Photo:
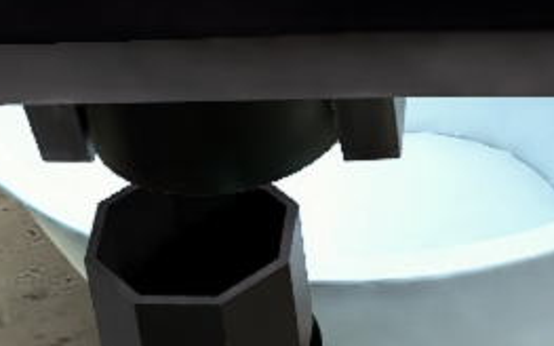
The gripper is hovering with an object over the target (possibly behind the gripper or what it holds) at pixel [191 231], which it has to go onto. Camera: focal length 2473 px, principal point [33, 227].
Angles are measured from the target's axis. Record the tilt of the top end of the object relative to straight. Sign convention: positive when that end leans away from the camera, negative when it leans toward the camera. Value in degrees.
6°
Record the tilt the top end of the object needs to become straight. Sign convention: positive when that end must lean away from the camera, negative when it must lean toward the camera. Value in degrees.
-6°
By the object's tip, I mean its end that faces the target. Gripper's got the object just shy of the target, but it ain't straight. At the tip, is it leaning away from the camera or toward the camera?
Toward
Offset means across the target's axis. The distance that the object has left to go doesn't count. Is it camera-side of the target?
No.
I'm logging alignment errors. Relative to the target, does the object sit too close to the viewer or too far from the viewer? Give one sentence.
It sits too far from the viewer.
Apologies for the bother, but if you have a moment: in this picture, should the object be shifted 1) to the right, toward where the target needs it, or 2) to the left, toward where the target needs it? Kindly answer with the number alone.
2
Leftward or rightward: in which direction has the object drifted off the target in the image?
Rightward
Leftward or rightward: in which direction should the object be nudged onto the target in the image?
Leftward
